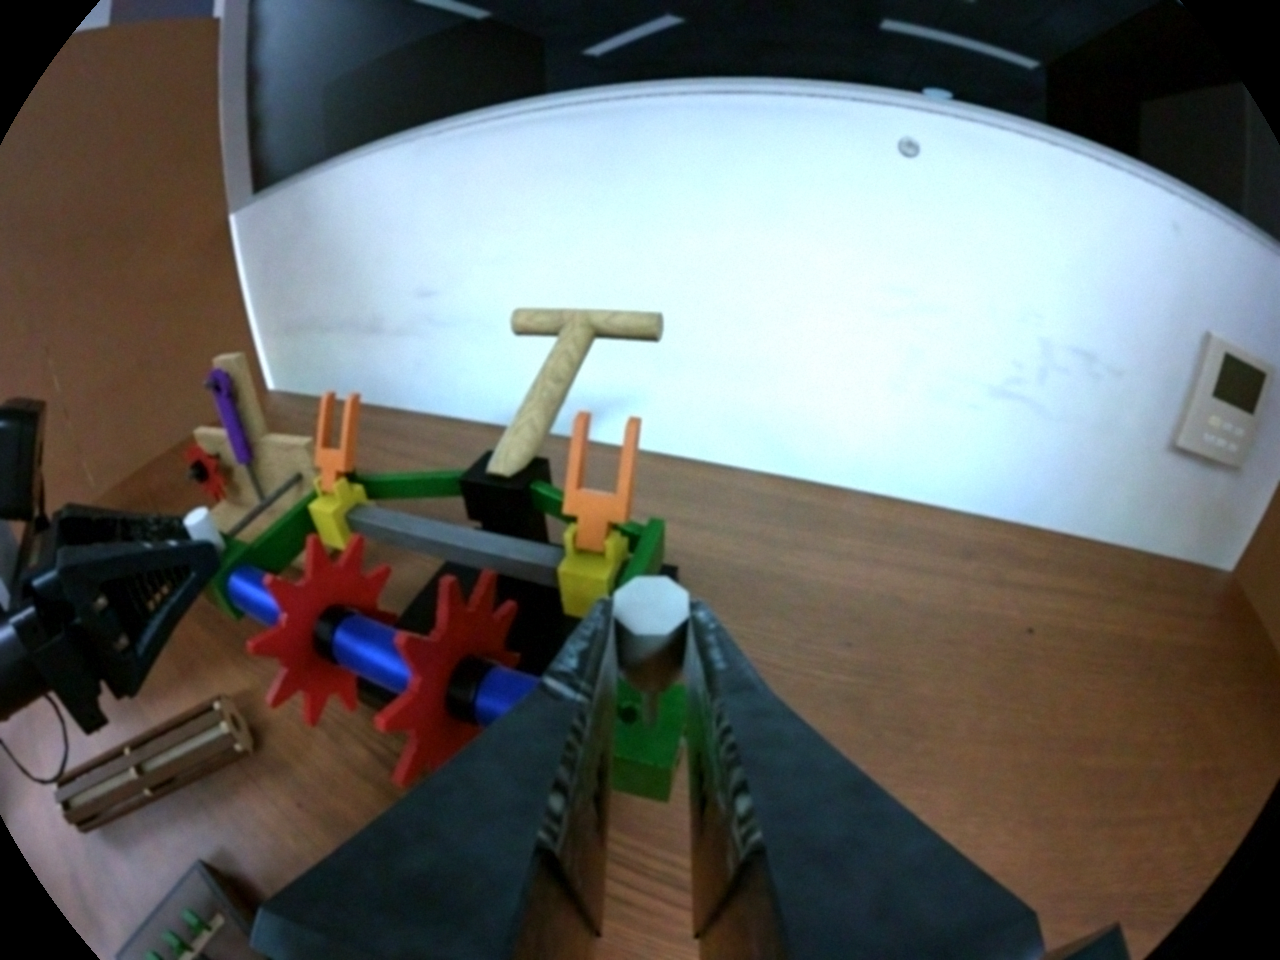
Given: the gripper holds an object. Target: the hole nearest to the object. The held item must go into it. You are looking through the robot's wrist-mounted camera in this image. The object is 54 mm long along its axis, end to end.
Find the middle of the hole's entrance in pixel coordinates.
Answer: (628, 713)
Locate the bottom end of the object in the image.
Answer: (650, 725)
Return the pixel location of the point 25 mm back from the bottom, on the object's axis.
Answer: (650, 681)
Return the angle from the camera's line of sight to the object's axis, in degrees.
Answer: 25
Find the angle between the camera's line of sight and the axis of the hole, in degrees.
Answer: 31
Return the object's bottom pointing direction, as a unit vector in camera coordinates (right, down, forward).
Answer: [0.01, 0.80, 0.60]
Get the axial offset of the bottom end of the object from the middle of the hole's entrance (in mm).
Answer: 3
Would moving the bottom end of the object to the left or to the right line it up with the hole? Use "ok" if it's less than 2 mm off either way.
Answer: left
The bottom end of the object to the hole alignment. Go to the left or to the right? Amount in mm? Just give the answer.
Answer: 6 mm left
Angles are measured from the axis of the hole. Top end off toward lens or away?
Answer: toward
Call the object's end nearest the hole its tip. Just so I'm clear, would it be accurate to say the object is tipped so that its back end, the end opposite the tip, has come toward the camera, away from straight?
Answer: Yes
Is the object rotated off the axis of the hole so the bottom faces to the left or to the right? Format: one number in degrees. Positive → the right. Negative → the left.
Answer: 0
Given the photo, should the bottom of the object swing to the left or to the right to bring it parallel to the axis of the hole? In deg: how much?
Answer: 0 degrees
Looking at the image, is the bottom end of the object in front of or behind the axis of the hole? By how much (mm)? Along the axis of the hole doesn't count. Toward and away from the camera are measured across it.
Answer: 6 mm in front
